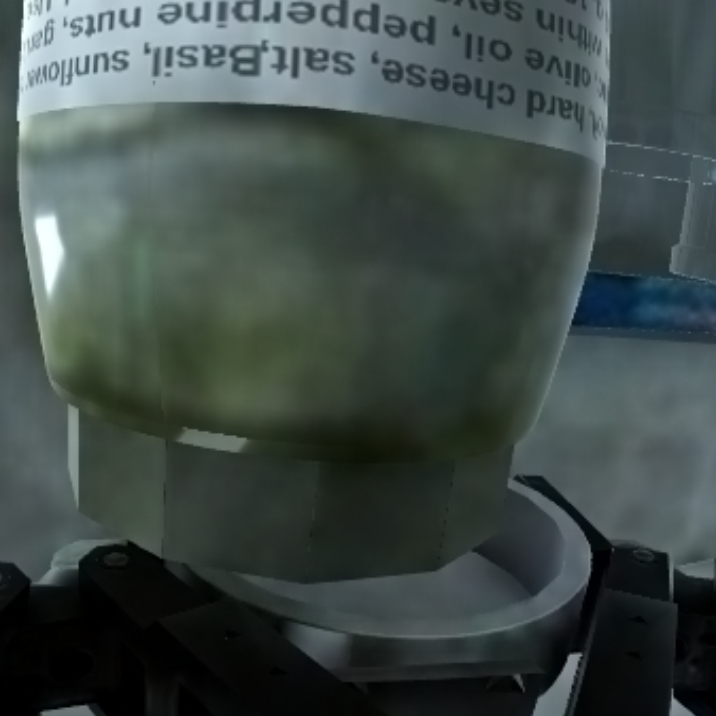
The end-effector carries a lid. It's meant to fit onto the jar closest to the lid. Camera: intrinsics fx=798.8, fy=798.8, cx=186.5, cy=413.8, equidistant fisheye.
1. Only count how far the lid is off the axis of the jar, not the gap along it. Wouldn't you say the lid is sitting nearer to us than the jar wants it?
No
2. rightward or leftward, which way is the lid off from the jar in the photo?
rightward
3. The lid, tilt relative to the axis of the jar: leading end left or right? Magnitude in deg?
Left, 1°
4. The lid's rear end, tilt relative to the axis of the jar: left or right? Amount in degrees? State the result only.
Right, 1°
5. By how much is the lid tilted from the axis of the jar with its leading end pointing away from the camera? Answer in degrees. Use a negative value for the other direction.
-1
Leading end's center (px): (378, 516)
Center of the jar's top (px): (284, 482)
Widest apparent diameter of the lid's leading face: 437 px
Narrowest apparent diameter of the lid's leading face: 187 px
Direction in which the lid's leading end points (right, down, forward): [0.03, -0.95, -0.30]
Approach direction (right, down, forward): [0.05, -0.96, -0.29]
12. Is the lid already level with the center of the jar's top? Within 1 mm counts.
No
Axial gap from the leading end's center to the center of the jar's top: 7.8 mm
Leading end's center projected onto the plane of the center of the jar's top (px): (384, 473)
